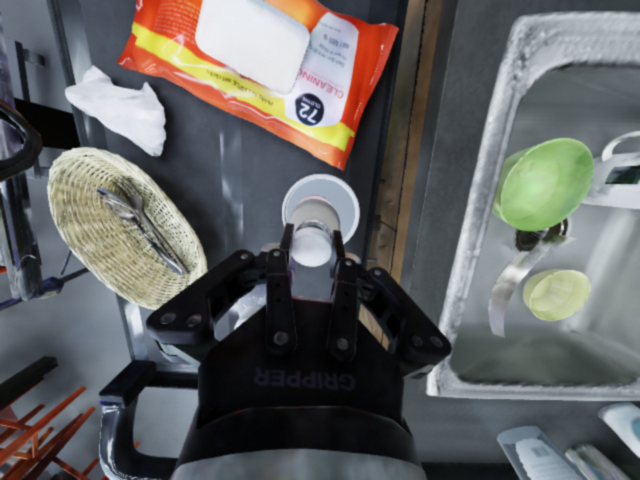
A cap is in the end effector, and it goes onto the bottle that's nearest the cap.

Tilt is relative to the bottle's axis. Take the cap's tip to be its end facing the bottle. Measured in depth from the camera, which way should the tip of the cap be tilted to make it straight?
Away from the camera
